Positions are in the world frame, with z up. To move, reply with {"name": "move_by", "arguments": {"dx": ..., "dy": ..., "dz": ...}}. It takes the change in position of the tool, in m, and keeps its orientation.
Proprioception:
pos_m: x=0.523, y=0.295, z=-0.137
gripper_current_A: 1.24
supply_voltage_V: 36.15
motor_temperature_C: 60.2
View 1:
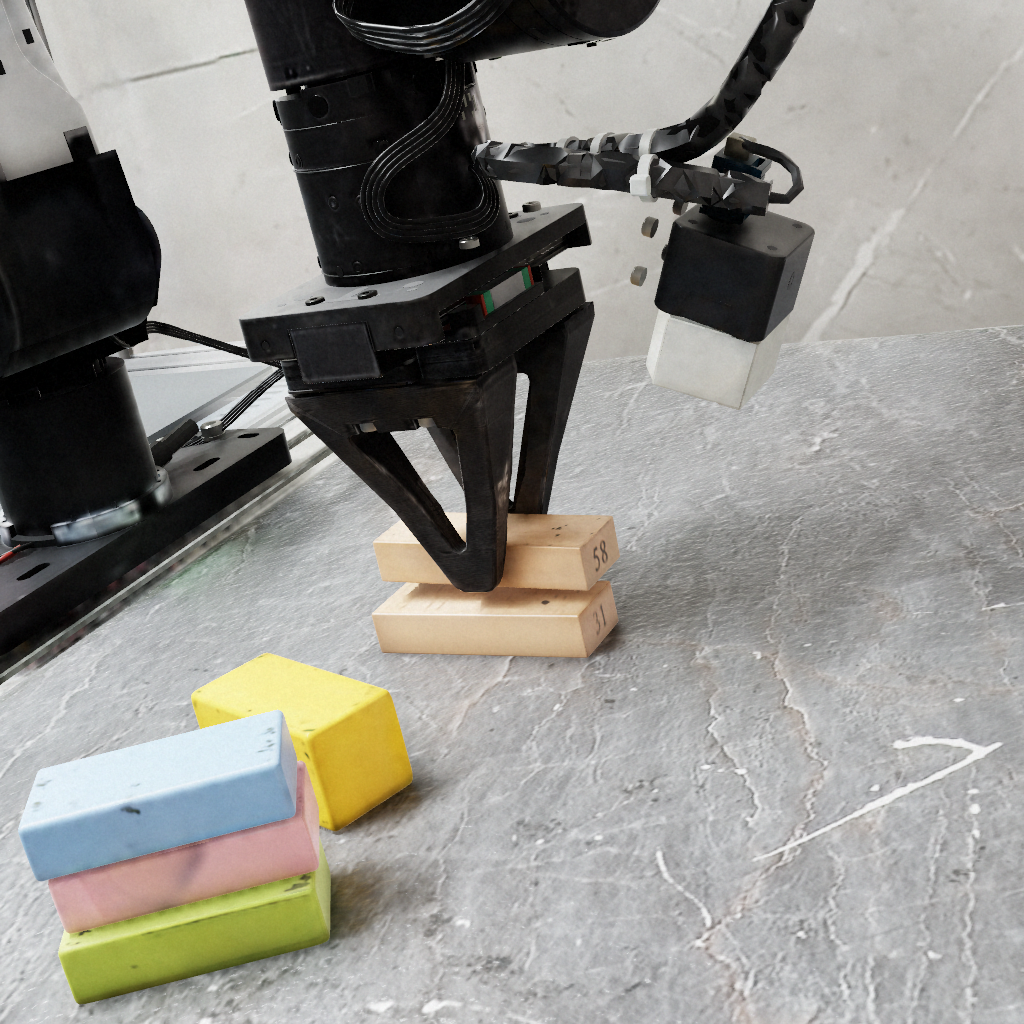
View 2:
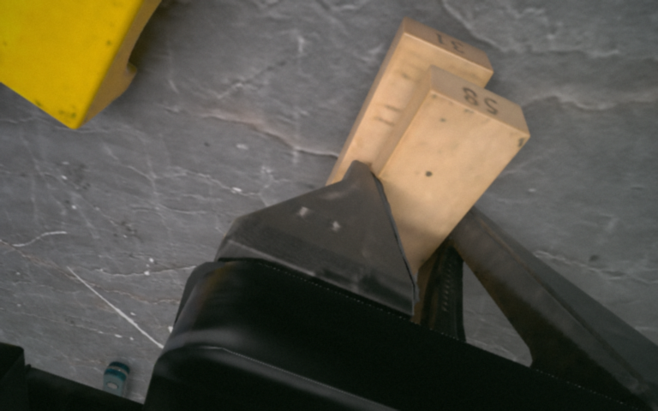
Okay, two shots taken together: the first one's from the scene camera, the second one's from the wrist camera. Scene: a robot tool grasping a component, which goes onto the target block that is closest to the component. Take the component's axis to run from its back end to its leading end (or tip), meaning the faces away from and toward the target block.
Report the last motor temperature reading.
60.2 C
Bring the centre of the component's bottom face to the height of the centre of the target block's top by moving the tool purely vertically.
{"name": "move_by", "arguments": {"dx": 0.000, "dy": 0.000, "dz": -0.006}}
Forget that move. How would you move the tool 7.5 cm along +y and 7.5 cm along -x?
{"name": "move_by", "arguments": {"dx": -0.075, "dy": 0.075, "dz": 0.000}}
